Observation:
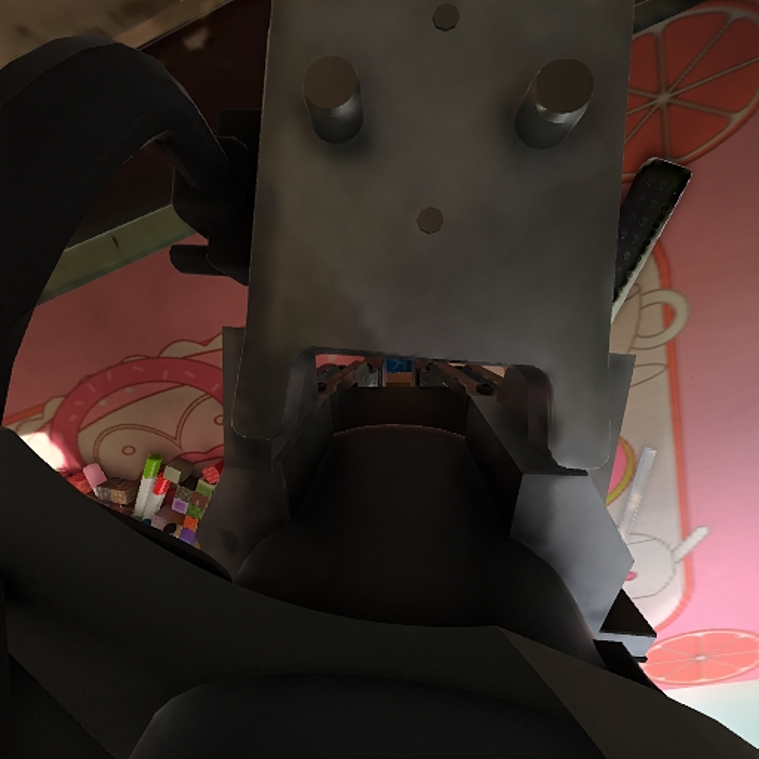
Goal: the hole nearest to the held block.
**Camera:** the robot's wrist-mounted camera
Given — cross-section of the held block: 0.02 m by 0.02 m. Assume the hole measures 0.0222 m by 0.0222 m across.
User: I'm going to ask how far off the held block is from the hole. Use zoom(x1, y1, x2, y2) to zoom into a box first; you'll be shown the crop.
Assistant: zoom(340, 280, 490, 430)
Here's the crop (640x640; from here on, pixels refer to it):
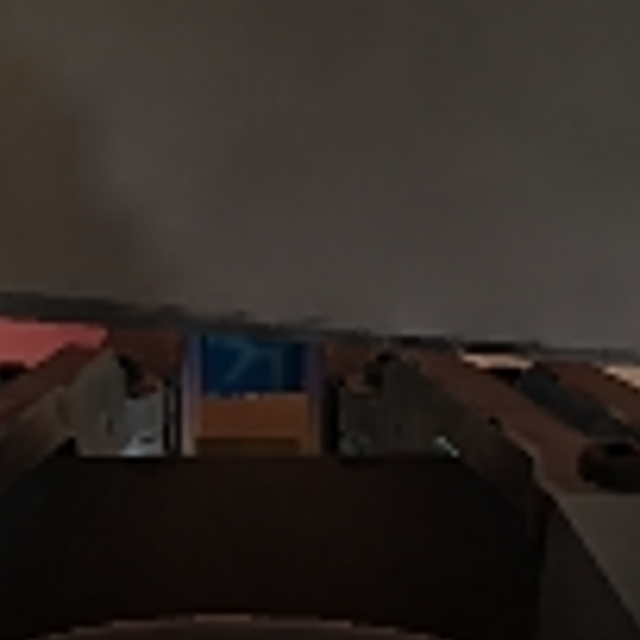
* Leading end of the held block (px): x=245, y=385
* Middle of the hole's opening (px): x=243, y=451
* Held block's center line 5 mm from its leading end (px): x=246, y=358
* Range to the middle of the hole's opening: 19.0 cm
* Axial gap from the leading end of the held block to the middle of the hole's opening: 14 mm
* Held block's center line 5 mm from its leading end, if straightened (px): x=245, y=358
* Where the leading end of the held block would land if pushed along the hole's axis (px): x=245, y=457
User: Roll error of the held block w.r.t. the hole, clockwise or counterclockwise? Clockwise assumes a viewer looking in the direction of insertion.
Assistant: Counterclockwise
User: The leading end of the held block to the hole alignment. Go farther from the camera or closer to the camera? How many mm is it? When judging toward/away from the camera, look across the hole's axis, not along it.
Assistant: Unclear from this view: probably between 9 mm closer and 11 mm farther. I'd look again from closer, or from another side.
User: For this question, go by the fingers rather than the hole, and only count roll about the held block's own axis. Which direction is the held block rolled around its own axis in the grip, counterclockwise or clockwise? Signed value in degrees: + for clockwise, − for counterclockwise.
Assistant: -17
